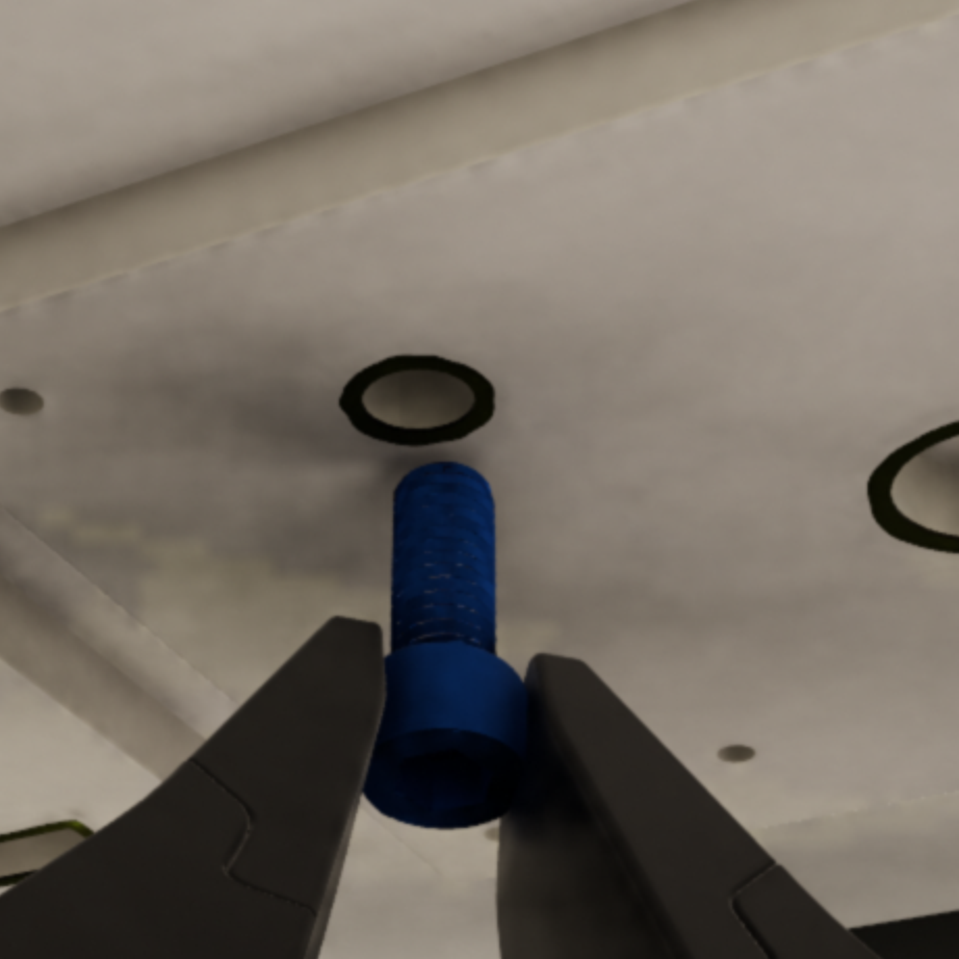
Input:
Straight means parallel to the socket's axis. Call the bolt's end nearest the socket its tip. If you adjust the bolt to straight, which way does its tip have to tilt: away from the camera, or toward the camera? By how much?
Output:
Toward the camera, 11 degrees
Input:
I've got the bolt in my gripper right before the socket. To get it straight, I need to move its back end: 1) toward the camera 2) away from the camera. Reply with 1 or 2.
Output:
2
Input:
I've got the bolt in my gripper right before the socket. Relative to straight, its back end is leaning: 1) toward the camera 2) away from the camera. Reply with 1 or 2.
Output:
1
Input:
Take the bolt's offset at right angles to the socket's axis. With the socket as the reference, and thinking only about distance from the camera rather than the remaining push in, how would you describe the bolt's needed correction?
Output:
Closer to the camera
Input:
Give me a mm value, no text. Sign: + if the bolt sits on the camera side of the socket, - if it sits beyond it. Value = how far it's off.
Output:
-8.4
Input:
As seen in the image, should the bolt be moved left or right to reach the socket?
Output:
Left
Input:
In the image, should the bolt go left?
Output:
Yes
